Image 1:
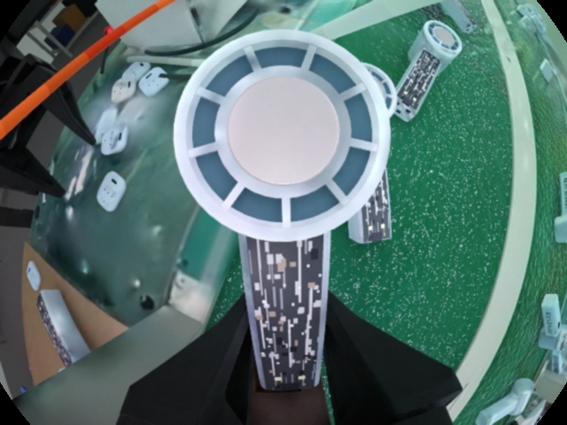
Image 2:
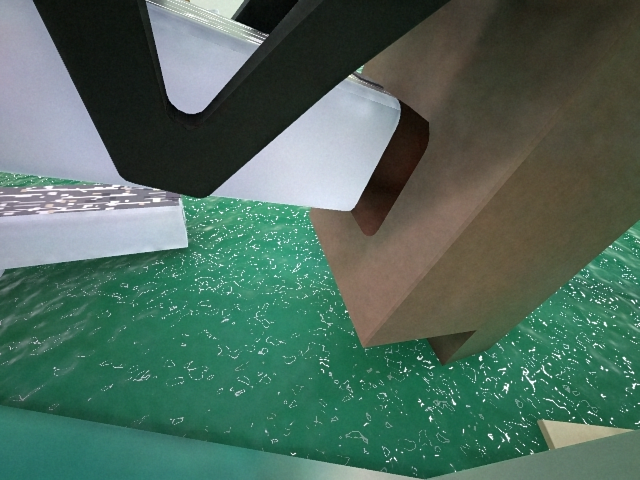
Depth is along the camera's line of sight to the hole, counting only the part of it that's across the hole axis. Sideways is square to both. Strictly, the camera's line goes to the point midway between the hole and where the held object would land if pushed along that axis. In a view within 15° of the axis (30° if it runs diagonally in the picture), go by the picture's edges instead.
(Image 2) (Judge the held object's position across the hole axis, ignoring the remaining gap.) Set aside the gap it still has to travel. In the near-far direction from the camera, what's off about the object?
It's too far from the camera.
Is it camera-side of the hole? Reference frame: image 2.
No.
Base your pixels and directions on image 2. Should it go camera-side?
Yes.
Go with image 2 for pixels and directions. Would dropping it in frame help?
Yes
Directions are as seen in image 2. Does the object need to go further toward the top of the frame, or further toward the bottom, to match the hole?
Further toward the bottom
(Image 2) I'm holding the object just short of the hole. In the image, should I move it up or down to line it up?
down
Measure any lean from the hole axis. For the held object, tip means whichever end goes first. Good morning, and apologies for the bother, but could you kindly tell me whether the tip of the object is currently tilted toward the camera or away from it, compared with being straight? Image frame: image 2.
Away
